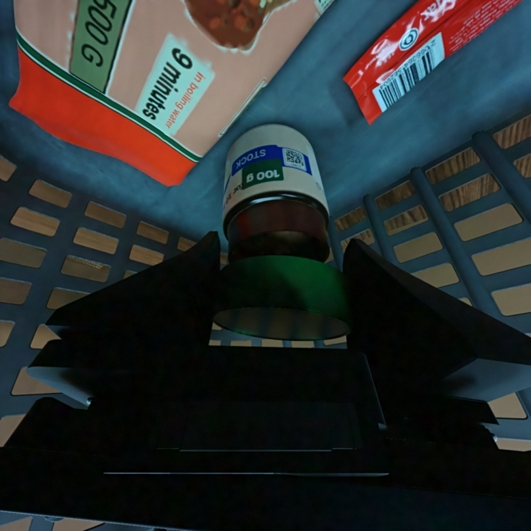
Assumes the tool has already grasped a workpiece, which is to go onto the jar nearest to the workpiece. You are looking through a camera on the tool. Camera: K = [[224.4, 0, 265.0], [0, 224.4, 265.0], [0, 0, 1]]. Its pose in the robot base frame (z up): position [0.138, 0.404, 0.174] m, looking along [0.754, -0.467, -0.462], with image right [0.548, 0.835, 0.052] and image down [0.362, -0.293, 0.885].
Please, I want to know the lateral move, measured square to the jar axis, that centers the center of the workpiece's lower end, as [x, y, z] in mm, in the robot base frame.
[7.1, -4.2, 0.0]
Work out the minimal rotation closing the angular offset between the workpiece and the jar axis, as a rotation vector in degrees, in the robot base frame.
[-7, 5, 0]
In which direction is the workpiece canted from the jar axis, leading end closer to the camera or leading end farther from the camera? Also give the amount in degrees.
Farther, 1 deg
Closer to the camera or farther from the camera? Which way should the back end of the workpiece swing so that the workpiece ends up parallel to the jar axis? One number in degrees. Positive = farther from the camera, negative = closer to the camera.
+1
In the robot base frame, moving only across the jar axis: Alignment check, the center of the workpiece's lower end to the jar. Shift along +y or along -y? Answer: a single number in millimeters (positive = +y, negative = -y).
-4.2
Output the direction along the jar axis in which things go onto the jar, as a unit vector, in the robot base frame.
[0.00, 0.00, -1.00]
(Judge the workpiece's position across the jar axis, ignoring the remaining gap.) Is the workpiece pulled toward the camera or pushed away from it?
pulled
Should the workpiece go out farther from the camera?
Yes
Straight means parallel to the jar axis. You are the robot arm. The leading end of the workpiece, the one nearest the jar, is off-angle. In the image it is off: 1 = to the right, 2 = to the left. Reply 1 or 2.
1
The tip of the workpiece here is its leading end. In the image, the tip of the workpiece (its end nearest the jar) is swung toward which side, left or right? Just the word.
right
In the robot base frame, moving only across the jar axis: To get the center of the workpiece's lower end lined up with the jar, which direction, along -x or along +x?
+x
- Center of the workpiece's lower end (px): (282, 287)
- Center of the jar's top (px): (278, 259)
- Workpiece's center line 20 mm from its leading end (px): (279, 326)
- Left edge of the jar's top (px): (228, 264)
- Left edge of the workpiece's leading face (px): (220, 284)
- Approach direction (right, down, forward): [-0.05, -0.89, 0.46]
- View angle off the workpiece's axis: 68 deg
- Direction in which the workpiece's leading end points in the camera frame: [0.09, -0.88, 0.46]
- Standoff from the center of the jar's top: 21.0 mm
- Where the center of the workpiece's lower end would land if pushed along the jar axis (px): (278, 252)
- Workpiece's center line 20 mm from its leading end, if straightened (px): (285, 327)
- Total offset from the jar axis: 8.2 mm
